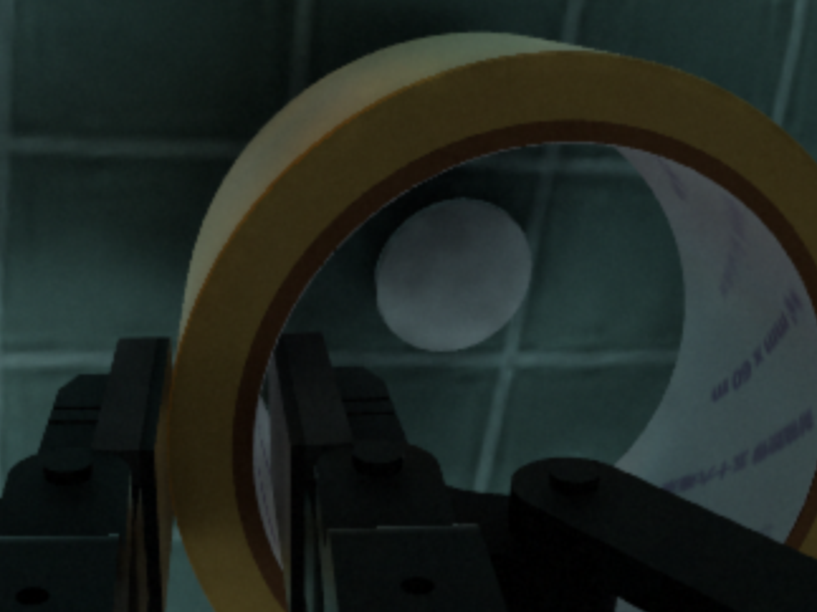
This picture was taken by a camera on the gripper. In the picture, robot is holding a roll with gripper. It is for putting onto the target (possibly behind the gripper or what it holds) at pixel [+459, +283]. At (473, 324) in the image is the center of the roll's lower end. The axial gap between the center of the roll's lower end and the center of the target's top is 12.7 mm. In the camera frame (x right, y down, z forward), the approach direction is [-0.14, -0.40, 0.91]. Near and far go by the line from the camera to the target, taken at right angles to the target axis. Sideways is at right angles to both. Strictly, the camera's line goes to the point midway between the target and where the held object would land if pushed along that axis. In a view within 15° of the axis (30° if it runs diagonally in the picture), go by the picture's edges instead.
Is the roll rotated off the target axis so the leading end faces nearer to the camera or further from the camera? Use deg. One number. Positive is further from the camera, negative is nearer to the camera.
15

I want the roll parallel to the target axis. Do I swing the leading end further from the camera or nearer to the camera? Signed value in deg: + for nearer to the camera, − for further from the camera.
15

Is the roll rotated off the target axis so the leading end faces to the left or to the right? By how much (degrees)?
0°
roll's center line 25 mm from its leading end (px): (506, 371)
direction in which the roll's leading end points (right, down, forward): [0.03, -0.21, 0.98]
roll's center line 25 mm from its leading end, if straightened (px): (530, 402)
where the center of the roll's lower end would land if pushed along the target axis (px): (449, 290)
